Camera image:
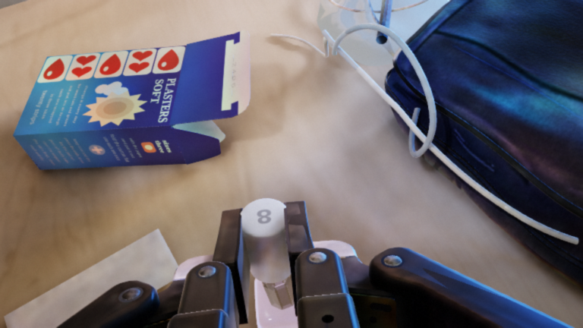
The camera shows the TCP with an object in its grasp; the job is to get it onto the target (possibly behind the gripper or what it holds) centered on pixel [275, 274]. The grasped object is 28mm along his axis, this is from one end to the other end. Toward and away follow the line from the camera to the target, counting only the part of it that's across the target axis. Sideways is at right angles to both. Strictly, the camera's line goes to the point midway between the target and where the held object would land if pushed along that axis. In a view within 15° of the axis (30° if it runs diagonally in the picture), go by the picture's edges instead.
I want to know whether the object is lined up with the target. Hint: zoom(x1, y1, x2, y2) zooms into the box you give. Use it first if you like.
zoom(210, 180, 340, 310)
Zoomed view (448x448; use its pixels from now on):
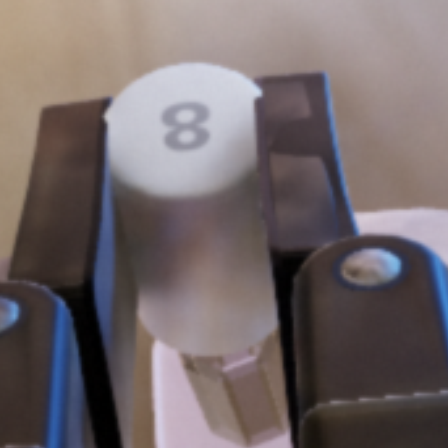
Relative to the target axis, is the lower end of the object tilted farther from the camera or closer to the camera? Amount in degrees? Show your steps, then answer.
If it were straight, the object would be seen about 24° from end-on
It's seen about 34° from end-on
Its rear end leans 34 - 24 = 10° farther from the camera, so its lower end points closer to the camera
Answer: 10° closer
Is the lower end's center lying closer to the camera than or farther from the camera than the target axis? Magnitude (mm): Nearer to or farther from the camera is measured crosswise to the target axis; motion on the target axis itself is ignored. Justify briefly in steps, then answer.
Lower end at [214, 285], target at [226, 327]
Gap along the axis ≈ 15.8 mm
Pushed straight on, it lands at [233, 338]
Its miss has a component of 13.3 px closer to the camera
Scale that way ≈ 8.04 px/mm
Offset = 13.3 / 8.04 = 1.7 mm
Answer: 1.7 mm closer
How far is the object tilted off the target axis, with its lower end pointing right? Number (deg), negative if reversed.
-6
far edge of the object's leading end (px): [190, 223]
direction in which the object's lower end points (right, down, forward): [0.07, 0.71, 0.70]
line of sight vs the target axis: 23°
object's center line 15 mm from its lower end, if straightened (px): [193, 228]
